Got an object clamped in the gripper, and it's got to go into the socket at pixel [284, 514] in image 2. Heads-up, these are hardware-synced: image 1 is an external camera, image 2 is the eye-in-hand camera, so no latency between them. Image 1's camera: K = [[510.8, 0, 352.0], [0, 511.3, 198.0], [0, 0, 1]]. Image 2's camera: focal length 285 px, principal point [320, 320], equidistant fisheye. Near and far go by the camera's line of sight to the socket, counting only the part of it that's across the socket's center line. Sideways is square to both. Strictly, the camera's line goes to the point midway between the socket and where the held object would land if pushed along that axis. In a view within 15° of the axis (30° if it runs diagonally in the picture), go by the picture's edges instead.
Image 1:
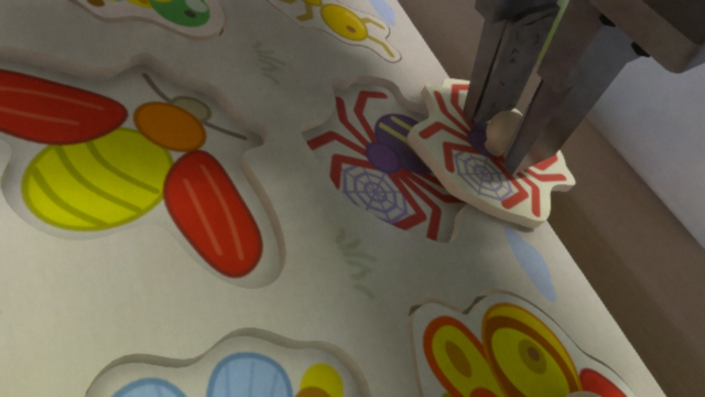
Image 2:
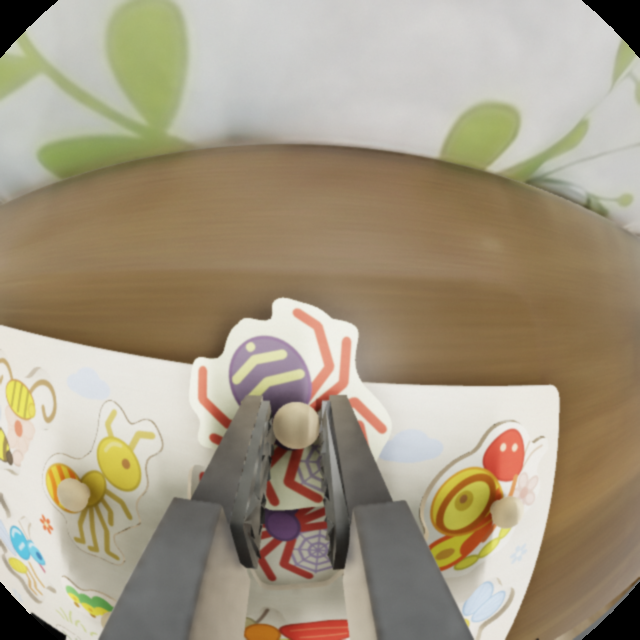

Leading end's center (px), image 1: [490, 151]
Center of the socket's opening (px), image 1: [406, 151]
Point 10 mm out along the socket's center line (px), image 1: [426, 126]
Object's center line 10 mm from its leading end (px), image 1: [510, 129]
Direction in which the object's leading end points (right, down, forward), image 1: [-0.42, 0.62, 0.66]
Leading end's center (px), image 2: [291, 407]
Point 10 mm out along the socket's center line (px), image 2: [283, 526]
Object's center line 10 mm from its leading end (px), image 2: [289, 411]
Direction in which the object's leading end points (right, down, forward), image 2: [-0.05, 0.21, 0.98]
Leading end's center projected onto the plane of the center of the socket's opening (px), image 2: [291, 407]
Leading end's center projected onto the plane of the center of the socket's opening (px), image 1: [486, 155]
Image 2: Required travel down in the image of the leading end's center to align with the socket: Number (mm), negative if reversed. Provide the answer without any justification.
35.4
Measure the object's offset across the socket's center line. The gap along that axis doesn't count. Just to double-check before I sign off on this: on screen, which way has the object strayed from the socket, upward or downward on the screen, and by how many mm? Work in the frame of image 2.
Upward, 35.4 mm
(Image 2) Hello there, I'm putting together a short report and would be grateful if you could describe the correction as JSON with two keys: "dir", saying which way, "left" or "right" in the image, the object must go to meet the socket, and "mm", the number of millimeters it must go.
{"dir": "left", "mm": 2.4}
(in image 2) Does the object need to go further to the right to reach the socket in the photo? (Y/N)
N
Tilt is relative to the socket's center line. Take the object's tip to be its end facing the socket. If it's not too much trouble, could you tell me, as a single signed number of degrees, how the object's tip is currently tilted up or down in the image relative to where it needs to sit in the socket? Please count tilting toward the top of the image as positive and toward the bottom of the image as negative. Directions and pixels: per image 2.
+3°
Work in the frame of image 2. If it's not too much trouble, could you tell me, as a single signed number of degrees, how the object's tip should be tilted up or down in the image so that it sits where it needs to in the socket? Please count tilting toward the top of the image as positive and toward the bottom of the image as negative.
-3°
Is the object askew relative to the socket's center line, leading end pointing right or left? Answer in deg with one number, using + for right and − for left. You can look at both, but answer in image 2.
1
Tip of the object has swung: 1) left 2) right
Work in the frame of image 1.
2
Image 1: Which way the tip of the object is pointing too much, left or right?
It points too much to the right.
